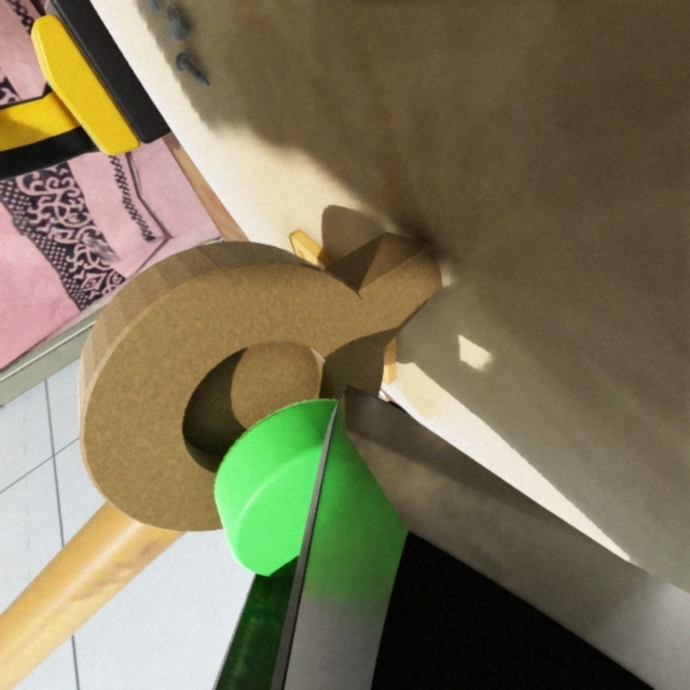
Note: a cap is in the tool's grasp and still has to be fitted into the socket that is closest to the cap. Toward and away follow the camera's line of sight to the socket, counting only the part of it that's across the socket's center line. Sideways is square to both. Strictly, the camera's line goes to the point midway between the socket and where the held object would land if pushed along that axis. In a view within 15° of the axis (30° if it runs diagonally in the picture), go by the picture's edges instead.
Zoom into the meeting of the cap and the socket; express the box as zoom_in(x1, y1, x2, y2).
zoom_in(80, 270, 440, 630)
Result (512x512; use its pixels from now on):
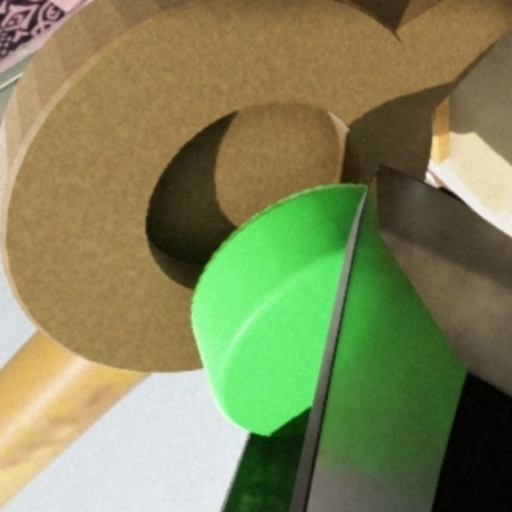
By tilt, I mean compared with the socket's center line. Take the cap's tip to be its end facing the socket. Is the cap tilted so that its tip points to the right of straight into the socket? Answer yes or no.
yes
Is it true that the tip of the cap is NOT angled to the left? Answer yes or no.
yes
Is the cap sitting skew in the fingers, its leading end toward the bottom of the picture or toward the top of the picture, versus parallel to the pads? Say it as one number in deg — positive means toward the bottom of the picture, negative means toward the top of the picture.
0.4
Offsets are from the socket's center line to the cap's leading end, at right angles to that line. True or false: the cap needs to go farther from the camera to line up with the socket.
False
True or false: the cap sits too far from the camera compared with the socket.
True
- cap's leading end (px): (312, 281)
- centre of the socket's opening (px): (265, 202)
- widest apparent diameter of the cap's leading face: 245 px
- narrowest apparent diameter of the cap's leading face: 152 px
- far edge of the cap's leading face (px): (350, 334)
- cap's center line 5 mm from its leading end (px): (326, 307)
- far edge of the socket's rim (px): (307, 262)
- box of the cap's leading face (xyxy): [191, 183, 412, 367]
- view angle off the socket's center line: 41.8°
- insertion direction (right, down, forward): [-0.54, -0.41, 0.73]
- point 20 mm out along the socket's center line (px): (326, 288)
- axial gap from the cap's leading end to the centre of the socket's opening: 14 mm
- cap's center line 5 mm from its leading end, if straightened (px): (329, 305)
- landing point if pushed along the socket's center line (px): (274, 225)
